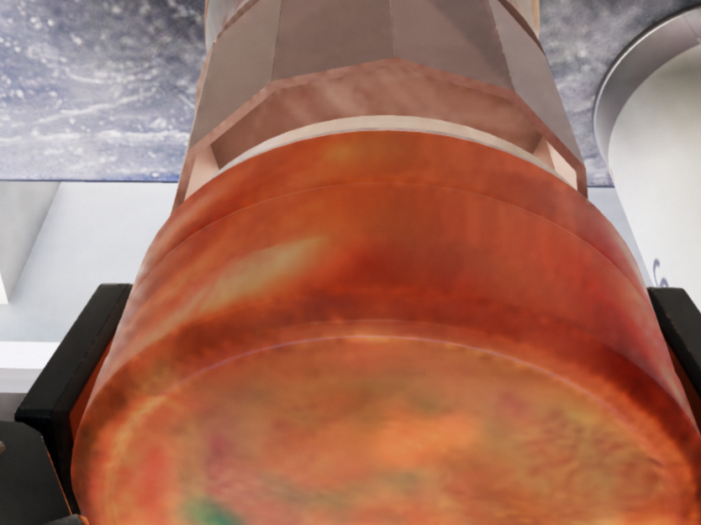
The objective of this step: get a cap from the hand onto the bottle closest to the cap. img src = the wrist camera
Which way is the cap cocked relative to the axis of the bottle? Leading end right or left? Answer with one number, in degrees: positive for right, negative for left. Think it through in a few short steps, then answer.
Leading end at (383, 307)
30 mm back along its center line: (381, 479)
If it were straight, that would be at (391, 478)
The difference has a component of 10.1 px left
At about 8.33 px/mm, that's 10.1 / 8.33 = 1.2 mm
Its tail end leans asin(1.2 / 30) = 2° that way, so its leading end points right
Answer: 2

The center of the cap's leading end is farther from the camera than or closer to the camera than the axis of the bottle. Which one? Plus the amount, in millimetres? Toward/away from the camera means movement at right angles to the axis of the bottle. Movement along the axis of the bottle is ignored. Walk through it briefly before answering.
Leading end at (383, 307), bottle at (377, 248)
Gap along the axis ≈ 10.0 mm
Pushed straight on, it lands at (381, 263)
Its miss has a component of 14.7 px farther from the camera
Scale that way ≈ 4.98 px/mm
Offset = 14.7 / 4.98 = 3.0 mm
Answer: 3.0 mm farther

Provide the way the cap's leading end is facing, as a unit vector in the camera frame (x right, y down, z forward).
[0.09, -0.60, 0.79]
